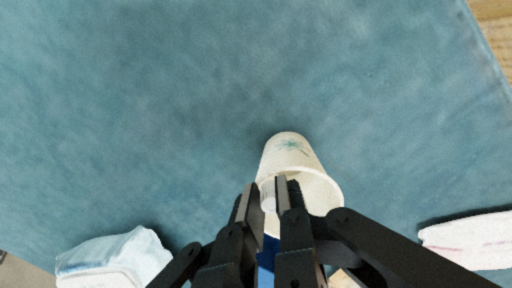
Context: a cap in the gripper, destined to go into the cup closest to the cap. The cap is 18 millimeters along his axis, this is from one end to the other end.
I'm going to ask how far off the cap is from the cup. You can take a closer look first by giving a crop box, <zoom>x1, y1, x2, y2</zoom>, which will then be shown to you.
<zoom>160, 40, 390, 270</zoom>
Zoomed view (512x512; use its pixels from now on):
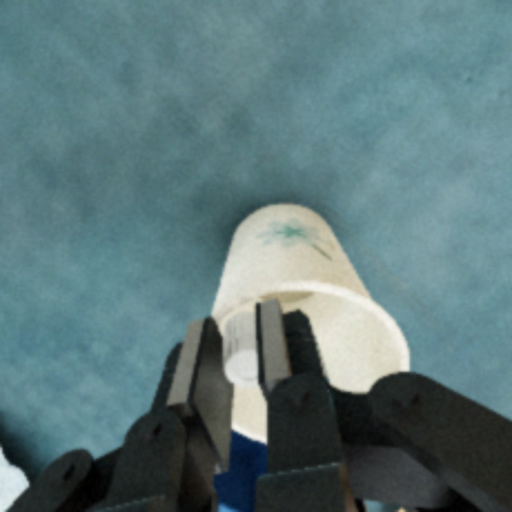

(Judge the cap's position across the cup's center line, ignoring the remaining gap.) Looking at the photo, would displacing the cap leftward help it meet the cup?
No

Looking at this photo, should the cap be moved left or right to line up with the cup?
It should be moved right.

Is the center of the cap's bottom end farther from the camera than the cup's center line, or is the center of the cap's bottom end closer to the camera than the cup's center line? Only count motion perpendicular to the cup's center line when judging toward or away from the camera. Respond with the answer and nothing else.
closer

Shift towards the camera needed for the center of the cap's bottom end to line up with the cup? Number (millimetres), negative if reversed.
-21.8

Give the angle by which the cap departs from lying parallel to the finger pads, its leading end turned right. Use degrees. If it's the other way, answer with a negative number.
-1
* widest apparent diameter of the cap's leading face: 48 px
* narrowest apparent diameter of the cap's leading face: 38 px
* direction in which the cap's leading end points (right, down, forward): [0.04, -0.41, 0.91]
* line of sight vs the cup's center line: 44°
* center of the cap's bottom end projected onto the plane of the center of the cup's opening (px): (247, 324)
